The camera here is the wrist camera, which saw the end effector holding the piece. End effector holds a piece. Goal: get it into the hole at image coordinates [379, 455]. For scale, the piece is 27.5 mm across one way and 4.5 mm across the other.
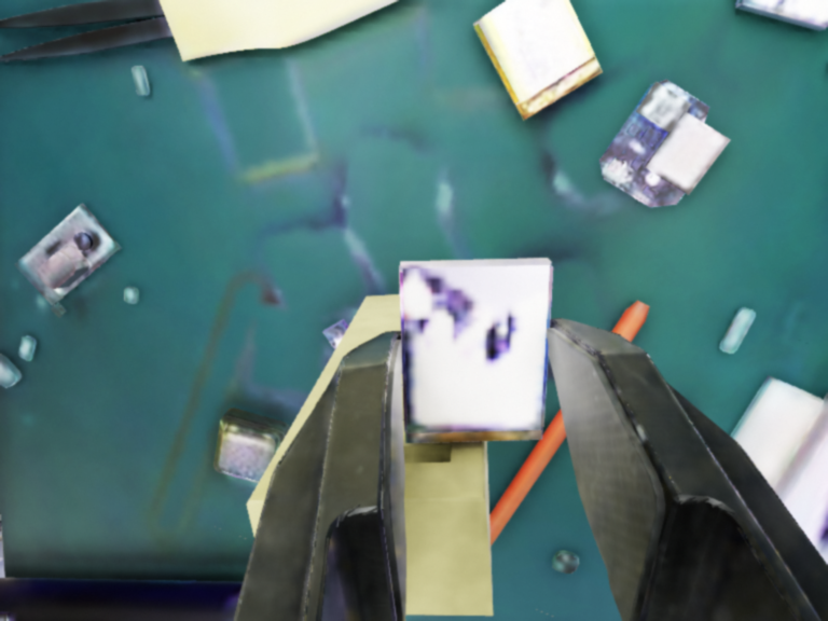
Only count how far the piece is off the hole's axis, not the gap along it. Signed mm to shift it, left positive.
19 mm

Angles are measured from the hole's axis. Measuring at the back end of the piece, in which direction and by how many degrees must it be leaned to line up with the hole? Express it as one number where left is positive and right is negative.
+4°

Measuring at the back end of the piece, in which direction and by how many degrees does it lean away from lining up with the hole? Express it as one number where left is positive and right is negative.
-4°

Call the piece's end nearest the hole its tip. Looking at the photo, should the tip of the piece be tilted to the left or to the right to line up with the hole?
To the right.

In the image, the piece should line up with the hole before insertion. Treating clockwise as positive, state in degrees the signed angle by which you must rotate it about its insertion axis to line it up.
+7°

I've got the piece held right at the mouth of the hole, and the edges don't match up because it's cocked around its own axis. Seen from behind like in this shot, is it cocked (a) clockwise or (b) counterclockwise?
b

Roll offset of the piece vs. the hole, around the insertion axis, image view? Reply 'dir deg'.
ccw 7
